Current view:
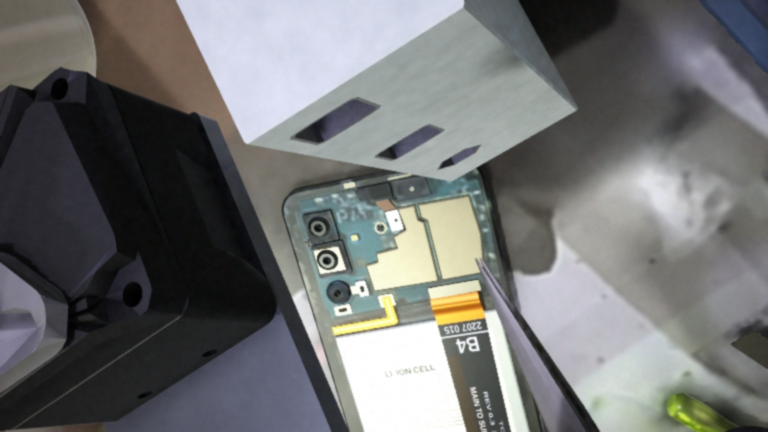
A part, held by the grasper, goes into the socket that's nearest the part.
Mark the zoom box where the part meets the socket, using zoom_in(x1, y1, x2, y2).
zoom_in(240, 60, 610, 430)
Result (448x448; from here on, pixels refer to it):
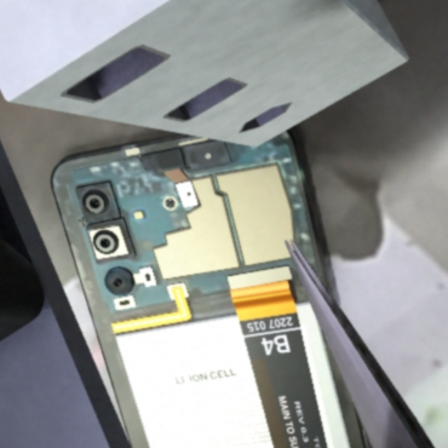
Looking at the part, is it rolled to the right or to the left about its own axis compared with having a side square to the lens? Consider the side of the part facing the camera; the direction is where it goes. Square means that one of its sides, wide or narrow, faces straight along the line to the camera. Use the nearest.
left
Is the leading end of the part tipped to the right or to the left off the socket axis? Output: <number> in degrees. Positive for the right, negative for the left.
-1
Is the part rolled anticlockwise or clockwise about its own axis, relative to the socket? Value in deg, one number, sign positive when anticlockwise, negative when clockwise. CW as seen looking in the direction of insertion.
5
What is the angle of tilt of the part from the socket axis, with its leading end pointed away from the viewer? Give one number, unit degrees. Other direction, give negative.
2
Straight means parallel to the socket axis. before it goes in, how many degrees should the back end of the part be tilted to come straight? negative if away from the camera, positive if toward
-2°
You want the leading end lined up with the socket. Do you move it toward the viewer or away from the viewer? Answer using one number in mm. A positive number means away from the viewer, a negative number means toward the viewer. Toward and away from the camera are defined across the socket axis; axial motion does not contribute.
2
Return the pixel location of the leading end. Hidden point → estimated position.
[288, 239]
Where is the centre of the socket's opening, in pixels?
[205, 100]
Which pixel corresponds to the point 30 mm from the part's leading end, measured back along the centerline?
[369, 388]
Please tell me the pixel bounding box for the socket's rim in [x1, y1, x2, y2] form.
[164, 79, 245, 120]
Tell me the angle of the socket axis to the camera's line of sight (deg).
77°
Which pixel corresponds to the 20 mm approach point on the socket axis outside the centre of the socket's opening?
[254, 193]
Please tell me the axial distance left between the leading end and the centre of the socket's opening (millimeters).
31 mm
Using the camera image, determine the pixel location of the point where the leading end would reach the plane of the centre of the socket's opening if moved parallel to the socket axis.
[212, 94]
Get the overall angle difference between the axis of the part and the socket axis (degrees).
3°
